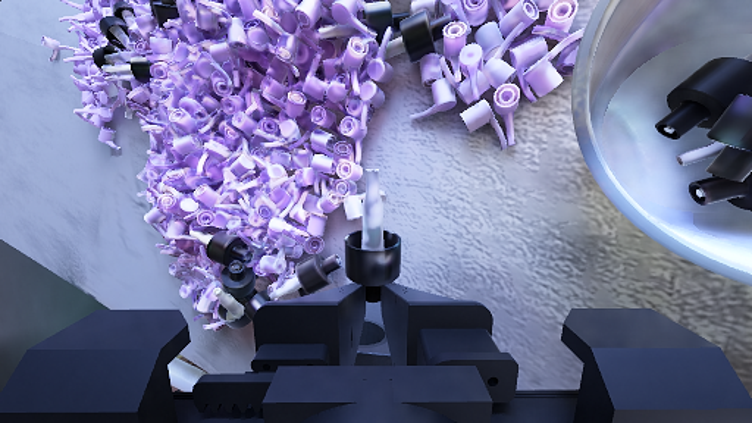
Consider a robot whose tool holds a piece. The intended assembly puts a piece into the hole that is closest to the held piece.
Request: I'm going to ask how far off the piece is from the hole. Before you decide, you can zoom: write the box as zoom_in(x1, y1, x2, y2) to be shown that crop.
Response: zoom_in(210, 123, 510, 423)
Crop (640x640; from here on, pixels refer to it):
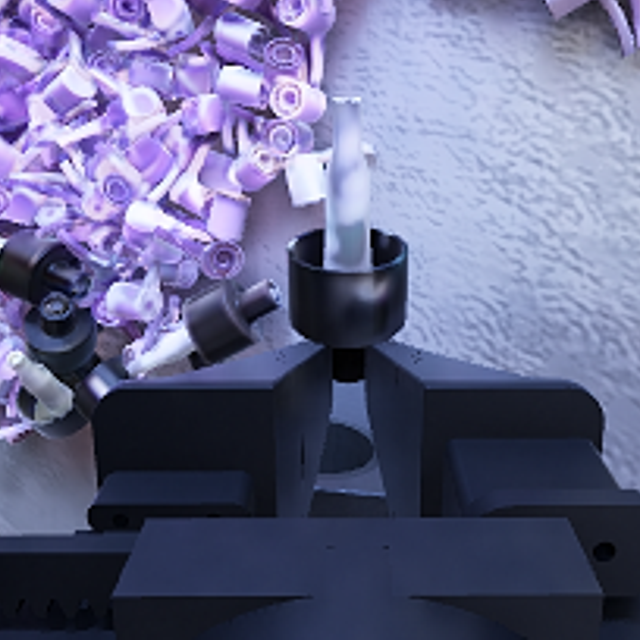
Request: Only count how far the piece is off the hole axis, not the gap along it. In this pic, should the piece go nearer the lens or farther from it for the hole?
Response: Farther
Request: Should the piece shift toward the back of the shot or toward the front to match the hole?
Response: Toward the back
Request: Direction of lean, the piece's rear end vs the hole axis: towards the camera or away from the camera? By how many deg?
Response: Towards, 14 degrees
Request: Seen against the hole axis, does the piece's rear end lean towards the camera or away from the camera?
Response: Towards
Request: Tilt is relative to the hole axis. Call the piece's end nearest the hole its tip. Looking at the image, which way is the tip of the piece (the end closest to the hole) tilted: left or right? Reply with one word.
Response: right
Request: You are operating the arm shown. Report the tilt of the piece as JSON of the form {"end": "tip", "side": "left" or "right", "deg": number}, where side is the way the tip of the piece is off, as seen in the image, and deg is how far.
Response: {"end": "tip", "side": "right", "deg": 6}
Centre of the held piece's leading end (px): (348, 368)
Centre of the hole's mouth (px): (322, 444)
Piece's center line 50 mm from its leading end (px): (347, 190)
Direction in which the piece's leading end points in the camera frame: [0.00, 0.96, 0.29]
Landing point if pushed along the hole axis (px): (336, 475)
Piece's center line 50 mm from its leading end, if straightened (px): (368, 183)
